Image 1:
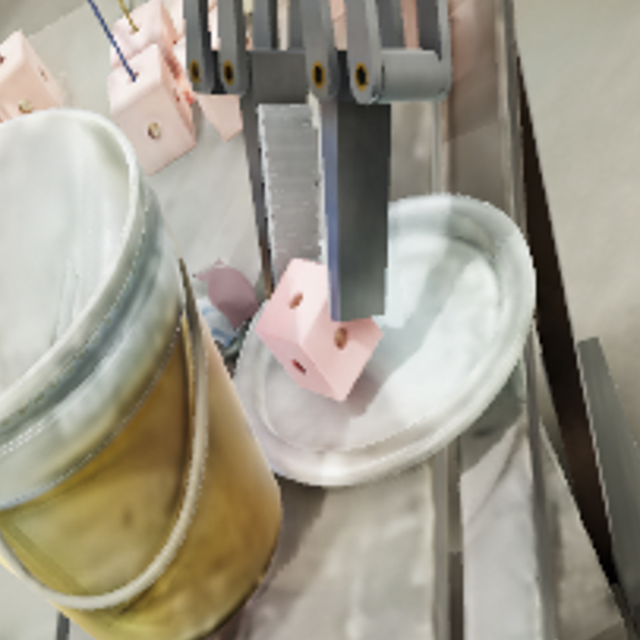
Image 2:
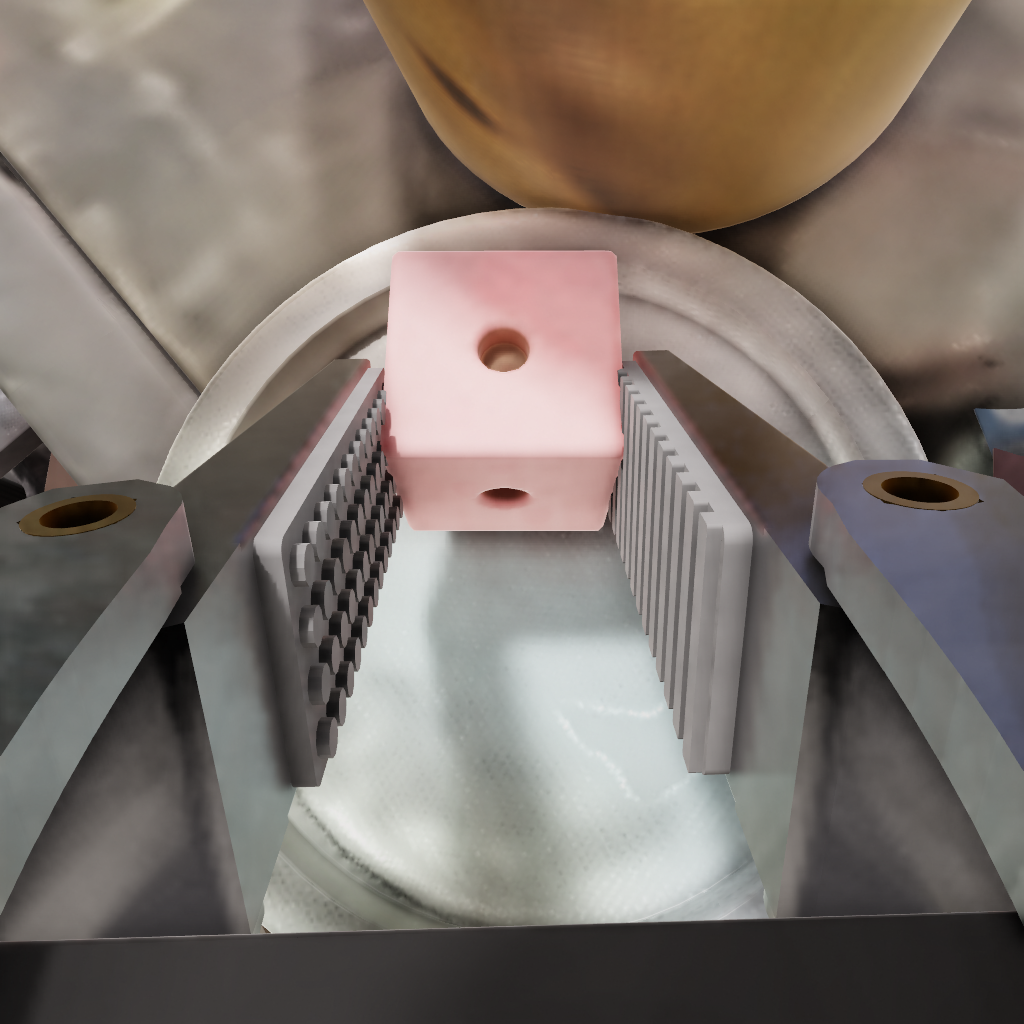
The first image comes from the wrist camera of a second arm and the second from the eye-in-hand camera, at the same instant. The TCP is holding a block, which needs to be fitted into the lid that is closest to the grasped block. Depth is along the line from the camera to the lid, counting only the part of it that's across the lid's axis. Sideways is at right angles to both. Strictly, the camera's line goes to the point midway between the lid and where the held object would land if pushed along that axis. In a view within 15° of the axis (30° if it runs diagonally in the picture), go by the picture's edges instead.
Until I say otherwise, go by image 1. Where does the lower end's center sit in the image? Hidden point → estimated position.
(340, 361)
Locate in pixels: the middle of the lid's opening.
(372, 329)
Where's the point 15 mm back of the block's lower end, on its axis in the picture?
(318, 331)
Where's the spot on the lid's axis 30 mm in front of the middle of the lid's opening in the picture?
(340, 257)
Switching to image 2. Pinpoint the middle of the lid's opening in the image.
(527, 576)
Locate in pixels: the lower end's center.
(506, 444)
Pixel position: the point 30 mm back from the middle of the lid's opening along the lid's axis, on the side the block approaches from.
(510, 544)
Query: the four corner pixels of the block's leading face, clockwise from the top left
(417, 363), (596, 362), (602, 532), (409, 532)
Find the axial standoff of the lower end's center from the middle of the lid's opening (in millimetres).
5
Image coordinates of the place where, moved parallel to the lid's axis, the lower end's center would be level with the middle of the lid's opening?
(509, 454)
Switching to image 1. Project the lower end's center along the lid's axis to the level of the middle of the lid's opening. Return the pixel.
(346, 372)
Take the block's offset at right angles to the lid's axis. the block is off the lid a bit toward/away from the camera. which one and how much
toward, 12 mm
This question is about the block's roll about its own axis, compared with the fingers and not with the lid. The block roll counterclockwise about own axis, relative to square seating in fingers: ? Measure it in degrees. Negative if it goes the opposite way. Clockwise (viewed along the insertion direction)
-2
